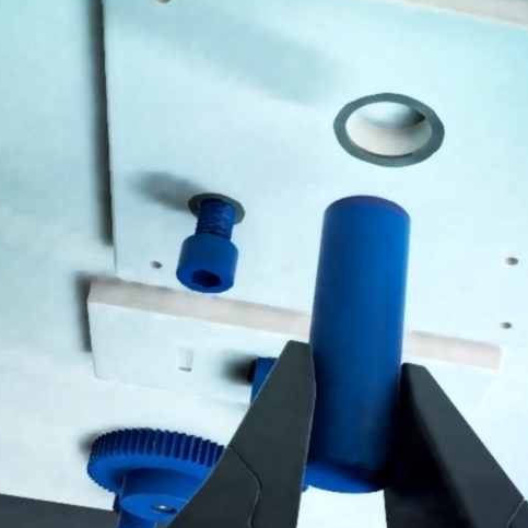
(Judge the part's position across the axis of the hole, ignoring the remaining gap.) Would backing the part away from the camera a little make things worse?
No
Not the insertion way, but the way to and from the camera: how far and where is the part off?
3.4 mm too close to the camera
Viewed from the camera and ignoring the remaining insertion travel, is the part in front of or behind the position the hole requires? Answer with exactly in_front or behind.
in_front
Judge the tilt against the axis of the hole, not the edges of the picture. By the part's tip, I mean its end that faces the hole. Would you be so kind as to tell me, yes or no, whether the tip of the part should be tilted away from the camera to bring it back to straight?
Yes
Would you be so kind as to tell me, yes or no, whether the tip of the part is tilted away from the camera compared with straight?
No
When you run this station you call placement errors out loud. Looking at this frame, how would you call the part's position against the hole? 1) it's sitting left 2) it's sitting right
1
